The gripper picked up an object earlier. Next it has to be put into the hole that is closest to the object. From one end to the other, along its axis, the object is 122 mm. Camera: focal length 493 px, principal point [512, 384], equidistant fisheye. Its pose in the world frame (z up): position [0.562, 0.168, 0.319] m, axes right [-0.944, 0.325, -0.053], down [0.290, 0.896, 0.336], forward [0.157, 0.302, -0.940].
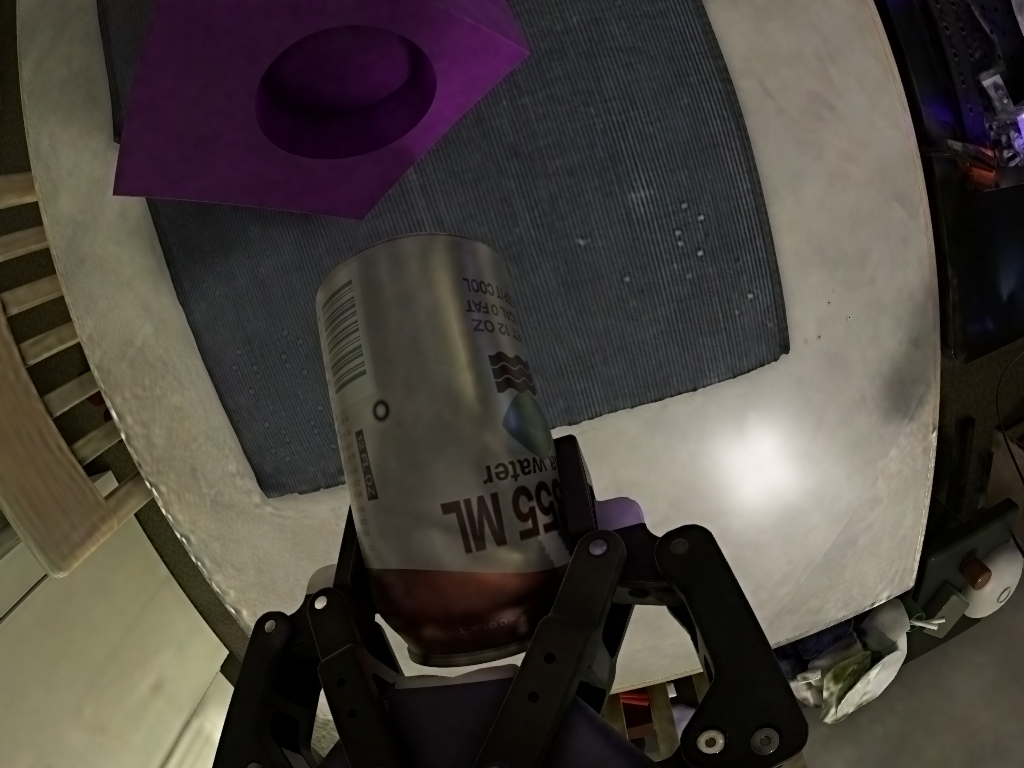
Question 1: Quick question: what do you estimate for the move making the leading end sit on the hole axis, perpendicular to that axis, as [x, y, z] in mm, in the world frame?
[4.4, -10.0, 18.6]
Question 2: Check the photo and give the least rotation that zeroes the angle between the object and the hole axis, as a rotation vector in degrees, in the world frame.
[-4, 0, -1]
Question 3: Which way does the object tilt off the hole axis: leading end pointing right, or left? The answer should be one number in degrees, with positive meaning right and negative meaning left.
0.7
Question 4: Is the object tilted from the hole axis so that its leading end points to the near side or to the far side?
Far side
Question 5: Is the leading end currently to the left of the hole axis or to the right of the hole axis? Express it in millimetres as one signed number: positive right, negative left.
11
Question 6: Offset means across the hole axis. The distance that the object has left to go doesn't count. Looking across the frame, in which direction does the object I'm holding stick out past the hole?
To the right.
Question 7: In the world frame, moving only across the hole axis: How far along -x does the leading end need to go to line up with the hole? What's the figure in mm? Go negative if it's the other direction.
-4
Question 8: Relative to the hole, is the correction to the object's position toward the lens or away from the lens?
Toward the lens
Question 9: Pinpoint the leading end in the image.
[407, 274]
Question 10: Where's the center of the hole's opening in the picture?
[344, 99]
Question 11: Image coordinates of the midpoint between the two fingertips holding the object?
[467, 472]
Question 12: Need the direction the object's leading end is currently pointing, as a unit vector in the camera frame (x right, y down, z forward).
[-0.26, -0.93, 0.24]
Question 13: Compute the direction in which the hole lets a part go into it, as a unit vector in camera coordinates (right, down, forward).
[-0.26, -0.95, 0.18]
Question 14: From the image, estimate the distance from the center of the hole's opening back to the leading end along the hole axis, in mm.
72
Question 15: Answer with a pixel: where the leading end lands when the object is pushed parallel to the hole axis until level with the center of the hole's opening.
[377, 124]
